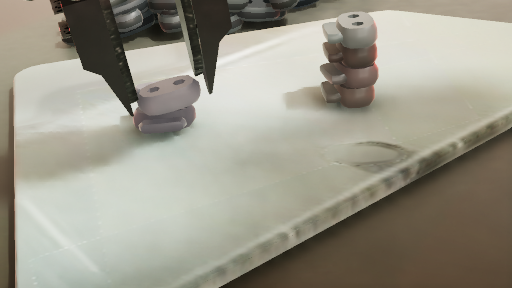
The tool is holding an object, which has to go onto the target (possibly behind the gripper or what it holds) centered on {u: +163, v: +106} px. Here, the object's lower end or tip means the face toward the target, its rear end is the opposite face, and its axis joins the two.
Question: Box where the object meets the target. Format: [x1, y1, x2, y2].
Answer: [100, 50, 250, 200]
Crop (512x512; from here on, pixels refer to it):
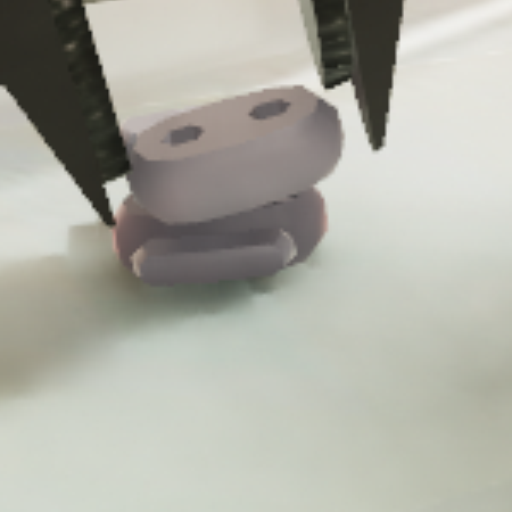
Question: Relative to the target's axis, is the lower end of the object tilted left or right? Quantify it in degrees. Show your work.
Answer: Lower end at [244, 185]
10 mm back along its center line: [219, 97]
If it were straight, that would be at [231, 93]
The difference has a component of 12.4 px left
At about 10.01 px/mm, that's 12.4 / 10.01 = 1.2 mm
Its rear end leans asin(1.2 / 10) = 7° that way, so its lower end points right
Answer: 7° right
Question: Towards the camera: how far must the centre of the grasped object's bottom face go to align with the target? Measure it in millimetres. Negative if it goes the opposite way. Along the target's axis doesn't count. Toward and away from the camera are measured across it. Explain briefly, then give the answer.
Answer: Lower end at [244, 185], target at [215, 192]
Gap along the axis ≈ 2.6 mm
Pushed straight on, it lands at [247, 209]
Its miss has a component of 20.9 px towards the camera
Scale that way ≈ 3.57 px/mm
Offset = 20.9 / 3.57 = 5.9 mm
Answer: -5.9
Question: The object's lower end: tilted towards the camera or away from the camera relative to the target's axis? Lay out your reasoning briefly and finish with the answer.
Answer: Lower end at [244, 185]
10 mm back along its center line: [219, 97]
If it were straight, that would be at [231, 93]
The difference has a component of 1.9 px towards the camera
At about 3.38 px/mm, that's 1.9 / 3.38 = 0.6 mm
Its rear end leans asin(0.6 / 10) = 3° that way, so its lower end points away from the camera
Answer: away
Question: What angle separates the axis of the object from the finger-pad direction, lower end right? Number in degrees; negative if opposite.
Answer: 0
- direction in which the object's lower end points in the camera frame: [0.21, 0.86, 0.46]
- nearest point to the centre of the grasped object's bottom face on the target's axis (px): [211, 169]
